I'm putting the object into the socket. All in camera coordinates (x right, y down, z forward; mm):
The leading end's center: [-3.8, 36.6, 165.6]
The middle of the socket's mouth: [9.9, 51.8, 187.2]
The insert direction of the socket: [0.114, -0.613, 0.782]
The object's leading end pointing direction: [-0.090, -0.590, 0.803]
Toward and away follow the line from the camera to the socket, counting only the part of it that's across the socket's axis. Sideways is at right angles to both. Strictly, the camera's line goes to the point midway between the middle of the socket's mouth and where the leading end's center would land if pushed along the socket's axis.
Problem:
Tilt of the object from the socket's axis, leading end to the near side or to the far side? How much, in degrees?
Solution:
far side, 2.6°
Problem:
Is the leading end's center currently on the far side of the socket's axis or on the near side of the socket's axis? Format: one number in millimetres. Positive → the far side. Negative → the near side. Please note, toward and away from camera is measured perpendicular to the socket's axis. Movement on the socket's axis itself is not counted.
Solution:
-24
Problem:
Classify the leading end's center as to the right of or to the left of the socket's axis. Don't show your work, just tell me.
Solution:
left
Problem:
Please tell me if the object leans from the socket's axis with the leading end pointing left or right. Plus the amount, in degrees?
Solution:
left, 11.6°
